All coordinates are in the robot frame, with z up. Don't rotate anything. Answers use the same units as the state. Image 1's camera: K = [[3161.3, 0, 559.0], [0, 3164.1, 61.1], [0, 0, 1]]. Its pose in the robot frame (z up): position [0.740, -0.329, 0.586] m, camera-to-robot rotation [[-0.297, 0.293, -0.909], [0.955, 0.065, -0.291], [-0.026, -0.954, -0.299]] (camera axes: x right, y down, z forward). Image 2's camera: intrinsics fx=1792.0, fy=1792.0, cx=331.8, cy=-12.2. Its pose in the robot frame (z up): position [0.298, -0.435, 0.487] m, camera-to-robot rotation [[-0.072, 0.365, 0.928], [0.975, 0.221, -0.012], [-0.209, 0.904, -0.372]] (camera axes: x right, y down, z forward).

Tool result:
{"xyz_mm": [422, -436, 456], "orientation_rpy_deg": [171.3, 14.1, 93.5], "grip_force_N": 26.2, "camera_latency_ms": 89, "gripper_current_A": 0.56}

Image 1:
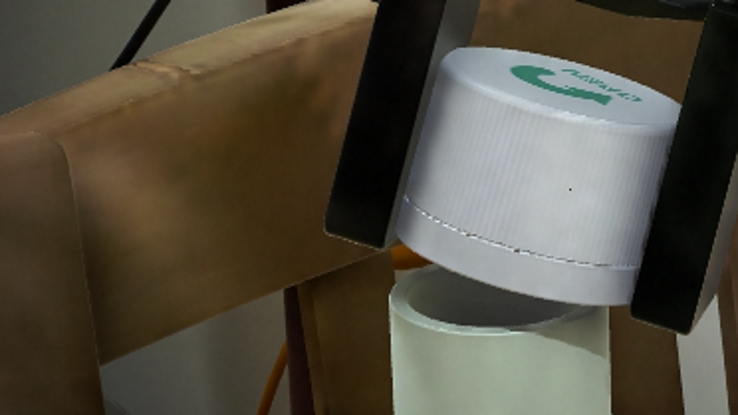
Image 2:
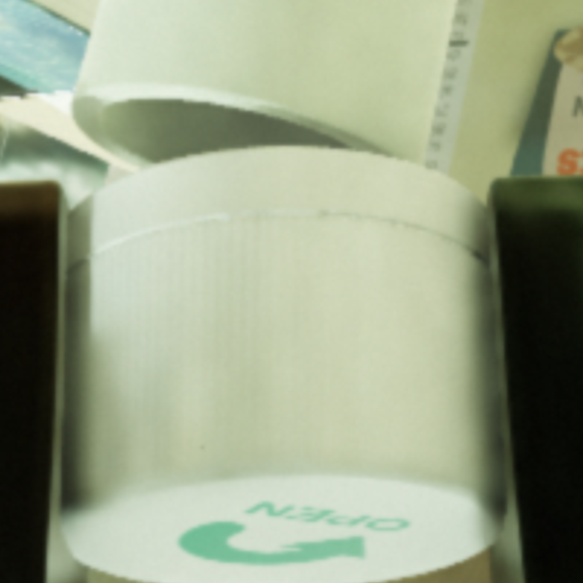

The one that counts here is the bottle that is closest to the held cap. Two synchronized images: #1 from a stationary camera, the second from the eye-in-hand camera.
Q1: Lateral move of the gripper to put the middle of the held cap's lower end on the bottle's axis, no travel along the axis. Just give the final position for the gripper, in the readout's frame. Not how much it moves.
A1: [420, -440, 456]
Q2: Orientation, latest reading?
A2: [171.3, 14.1, 93.5]
